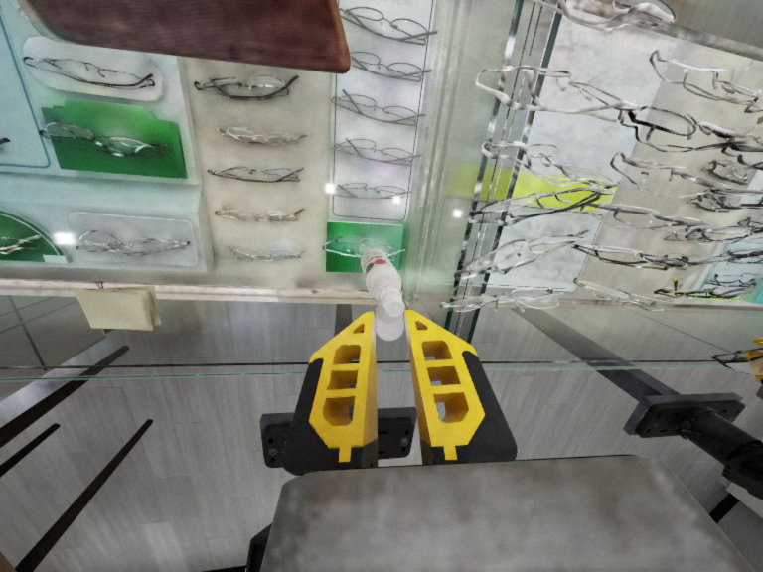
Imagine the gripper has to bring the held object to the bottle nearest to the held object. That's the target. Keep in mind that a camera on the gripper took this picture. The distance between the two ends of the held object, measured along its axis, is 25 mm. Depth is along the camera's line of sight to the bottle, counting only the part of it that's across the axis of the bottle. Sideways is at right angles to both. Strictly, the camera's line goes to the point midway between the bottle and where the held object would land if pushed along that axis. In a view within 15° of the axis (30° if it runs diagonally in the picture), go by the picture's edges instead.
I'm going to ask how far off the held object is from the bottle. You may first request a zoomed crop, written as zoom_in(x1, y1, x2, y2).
zoom_in(340, 260, 440, 360)
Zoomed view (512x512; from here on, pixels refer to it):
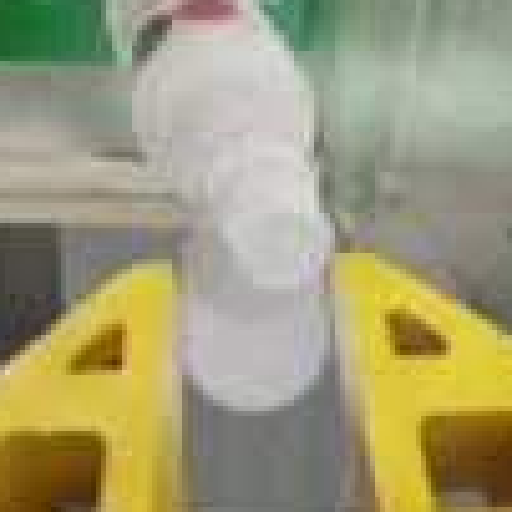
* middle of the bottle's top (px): [285, 249]
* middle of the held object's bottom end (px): [250, 260]
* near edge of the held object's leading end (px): [227, 199]
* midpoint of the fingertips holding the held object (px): [247, 276]
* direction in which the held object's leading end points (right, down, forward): [0.02, -0.25, 0.97]
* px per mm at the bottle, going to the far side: 7.0
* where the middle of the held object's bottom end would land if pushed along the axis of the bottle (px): [243, 239]
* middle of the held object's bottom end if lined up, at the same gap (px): [294, 270]
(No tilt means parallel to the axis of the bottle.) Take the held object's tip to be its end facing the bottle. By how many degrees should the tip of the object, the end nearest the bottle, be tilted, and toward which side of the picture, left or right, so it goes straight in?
6° to the left
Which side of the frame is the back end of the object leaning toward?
Left
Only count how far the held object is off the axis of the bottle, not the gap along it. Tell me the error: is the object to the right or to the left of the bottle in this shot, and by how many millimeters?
To the left, 4 millimeters
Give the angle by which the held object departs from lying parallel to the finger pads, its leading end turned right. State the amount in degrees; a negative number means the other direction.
0
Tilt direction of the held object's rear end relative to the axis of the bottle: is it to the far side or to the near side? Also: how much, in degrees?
10° to the near side
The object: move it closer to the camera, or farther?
Farther
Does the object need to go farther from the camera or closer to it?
Farther from the camera, by 4 mm.
